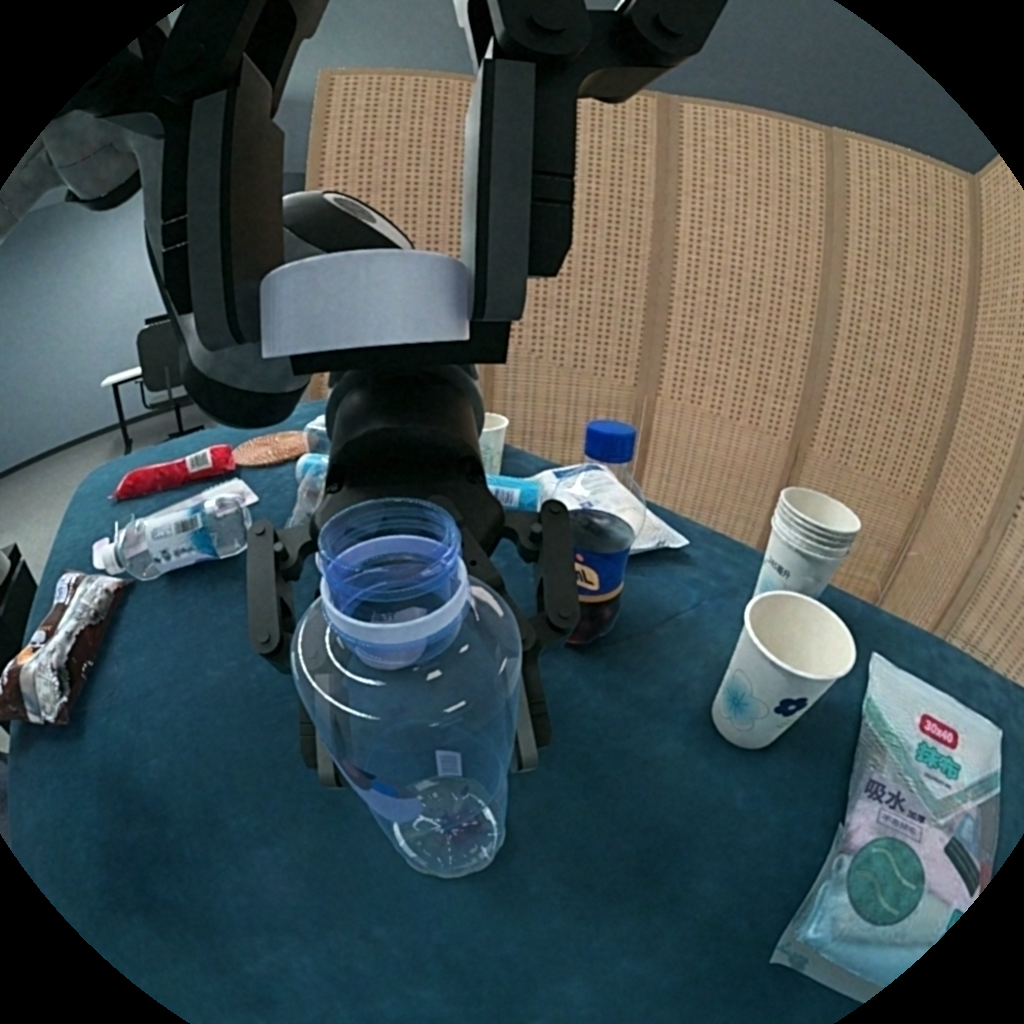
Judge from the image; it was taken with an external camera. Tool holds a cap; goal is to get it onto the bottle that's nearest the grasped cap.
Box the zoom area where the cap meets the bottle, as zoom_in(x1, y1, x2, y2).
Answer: zoom_in(130, 160, 680, 710)
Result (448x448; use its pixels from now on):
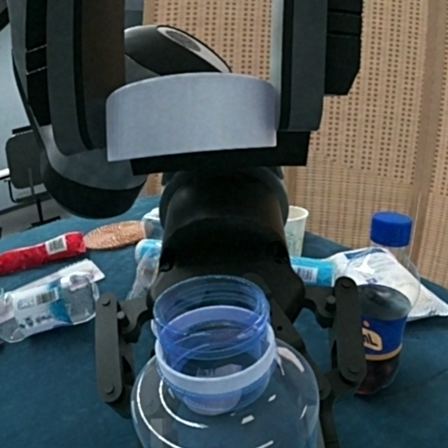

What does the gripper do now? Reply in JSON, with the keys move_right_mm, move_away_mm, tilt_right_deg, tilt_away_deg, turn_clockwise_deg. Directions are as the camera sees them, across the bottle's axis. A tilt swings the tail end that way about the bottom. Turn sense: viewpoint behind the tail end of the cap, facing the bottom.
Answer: {"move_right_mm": 0.9, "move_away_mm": 4.9, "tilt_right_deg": 0, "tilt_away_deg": -5, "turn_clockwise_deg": 0}

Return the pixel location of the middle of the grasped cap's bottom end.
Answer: (191, 150)

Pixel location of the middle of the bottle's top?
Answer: (208, 300)

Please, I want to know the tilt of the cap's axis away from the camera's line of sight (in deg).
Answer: 89°

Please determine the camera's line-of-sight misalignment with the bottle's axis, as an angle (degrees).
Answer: 59°

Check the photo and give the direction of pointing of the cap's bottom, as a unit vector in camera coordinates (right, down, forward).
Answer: [-0.01, 0.91, 0.41]

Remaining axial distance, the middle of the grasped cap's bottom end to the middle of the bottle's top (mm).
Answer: 36 mm

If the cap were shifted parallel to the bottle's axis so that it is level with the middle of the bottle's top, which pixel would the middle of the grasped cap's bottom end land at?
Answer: (206, 312)
